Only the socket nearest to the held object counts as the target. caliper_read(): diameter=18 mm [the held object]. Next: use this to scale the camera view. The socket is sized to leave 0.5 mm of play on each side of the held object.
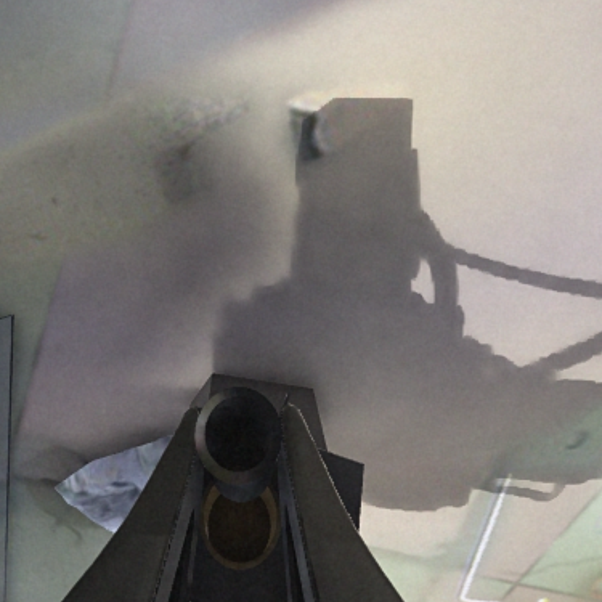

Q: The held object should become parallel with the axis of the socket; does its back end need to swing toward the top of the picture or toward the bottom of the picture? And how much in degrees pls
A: Up, 3 degrees

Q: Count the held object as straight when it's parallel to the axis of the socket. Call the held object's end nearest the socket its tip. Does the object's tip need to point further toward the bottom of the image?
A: Yes

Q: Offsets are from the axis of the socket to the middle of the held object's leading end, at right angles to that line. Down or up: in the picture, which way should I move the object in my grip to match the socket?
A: down
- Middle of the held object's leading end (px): (241, 462)
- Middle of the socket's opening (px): (240, 513)
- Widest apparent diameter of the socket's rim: 91 px
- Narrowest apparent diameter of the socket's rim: 73 px
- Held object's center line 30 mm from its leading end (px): (239, 437)
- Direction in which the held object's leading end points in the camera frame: [0.02, 0.65, 0.76]
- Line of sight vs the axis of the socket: 7 degrees
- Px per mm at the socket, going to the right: 3.8

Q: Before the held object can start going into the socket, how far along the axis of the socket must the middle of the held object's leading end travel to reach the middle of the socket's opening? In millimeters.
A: Hard to tell from nearly end-on: roughly 0 to 13 mm. A look from the side would settle it.
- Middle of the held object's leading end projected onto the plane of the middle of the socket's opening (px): (241, 463)
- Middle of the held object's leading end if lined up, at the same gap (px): (240, 512)
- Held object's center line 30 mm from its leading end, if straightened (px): (243, 429)
